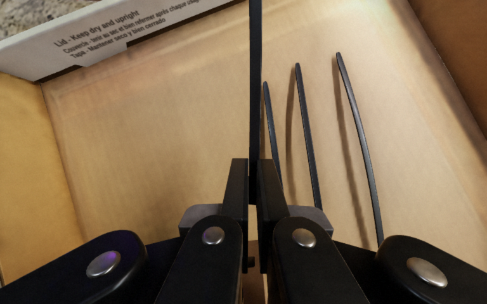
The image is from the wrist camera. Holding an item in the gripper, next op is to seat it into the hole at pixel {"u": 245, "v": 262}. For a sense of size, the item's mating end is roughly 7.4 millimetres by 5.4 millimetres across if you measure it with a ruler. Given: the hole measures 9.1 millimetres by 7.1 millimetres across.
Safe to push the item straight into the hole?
No. Tilt the item's back end 5° left and 9° to the far side, pivoting on its leading end. Turn it 12° counterclockwise, as seen from its back end. Move the item 7.2 mm left. Then guide it straight in.

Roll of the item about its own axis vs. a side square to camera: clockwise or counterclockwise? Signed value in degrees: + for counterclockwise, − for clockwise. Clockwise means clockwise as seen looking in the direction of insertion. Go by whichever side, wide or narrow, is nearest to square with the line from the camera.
-11

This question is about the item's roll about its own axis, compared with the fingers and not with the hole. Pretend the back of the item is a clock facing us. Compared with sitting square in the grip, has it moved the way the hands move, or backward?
It has moved the way the hands move, 12°.
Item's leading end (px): (253, 202)
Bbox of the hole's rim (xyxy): [235, 256, 254, 268]
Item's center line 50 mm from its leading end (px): (251, 88)
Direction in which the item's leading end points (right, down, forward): [0.03, 0.97, 0.26]
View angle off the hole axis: 51°
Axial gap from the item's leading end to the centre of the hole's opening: 28.9 mm
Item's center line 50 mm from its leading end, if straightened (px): (239, 92)
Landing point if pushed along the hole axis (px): (260, 259)
